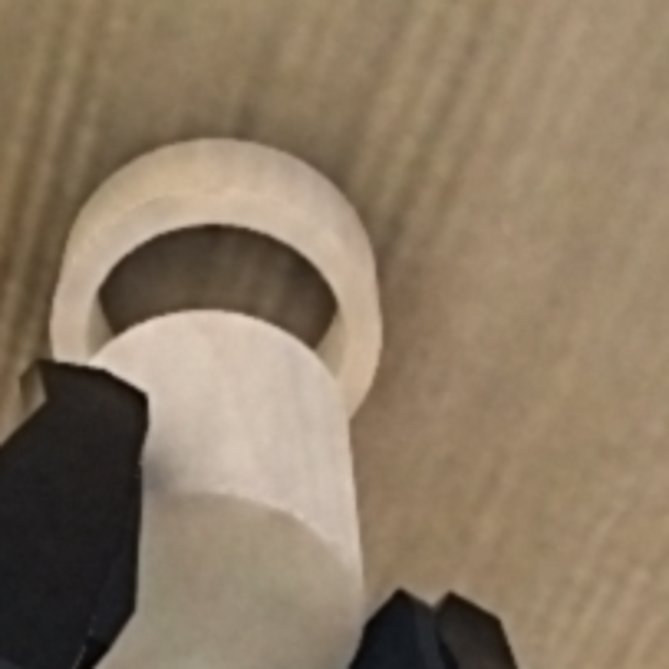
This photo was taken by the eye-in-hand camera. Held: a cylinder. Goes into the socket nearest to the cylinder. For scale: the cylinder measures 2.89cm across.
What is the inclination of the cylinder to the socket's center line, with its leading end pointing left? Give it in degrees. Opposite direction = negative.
1
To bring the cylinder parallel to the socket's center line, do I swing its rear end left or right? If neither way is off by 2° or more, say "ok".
ok
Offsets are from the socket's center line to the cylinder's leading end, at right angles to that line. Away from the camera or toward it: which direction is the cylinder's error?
Toward the camera.
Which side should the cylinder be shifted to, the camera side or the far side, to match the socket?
The far side, 9.2 mm.
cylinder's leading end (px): (206, 434)
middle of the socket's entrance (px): (215, 344)
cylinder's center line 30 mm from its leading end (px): (200, 622)
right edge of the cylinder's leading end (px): (347, 441)
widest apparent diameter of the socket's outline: 259 px
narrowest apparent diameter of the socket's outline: 224 px
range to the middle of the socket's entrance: 19.1 cm
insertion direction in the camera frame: [0.03, -0.62, 0.78]
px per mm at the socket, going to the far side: 7.0
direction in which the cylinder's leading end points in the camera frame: [0.01, -0.61, 0.79]
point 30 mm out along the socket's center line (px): (207, 486)
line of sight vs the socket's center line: 30°
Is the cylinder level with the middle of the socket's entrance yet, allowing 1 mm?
no
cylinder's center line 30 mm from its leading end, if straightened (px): (195, 625)
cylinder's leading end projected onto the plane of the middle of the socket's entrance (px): (216, 277)
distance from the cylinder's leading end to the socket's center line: 9.2 mm
